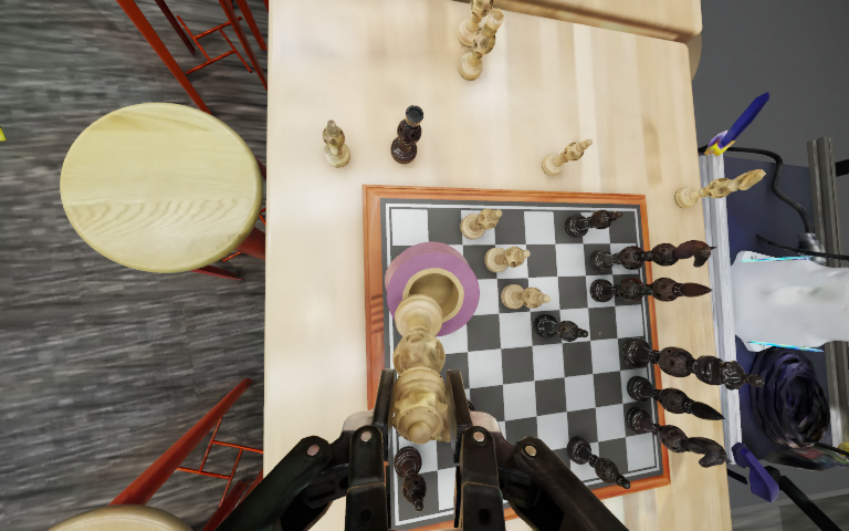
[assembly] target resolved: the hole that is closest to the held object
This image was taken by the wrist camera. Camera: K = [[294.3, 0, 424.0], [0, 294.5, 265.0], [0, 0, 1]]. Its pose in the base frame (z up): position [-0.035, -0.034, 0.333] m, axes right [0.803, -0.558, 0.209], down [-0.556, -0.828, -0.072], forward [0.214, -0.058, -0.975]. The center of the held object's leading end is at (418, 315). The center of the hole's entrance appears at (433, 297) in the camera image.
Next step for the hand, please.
Shift the held object 14 mm right and 7 mm closer to the camera. Then guide it straight in.
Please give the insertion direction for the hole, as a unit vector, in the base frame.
[0.33, 0.26, -0.91]
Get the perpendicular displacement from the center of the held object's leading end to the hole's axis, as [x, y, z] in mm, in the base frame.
[14.4, 0.1, 5.3]
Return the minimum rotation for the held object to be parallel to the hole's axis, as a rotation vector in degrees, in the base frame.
[1, 0, 1]
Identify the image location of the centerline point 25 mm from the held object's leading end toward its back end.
(420, 333)
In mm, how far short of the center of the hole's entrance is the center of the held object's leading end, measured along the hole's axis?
14 mm
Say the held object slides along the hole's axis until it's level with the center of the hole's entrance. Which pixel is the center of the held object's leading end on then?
(418, 307)
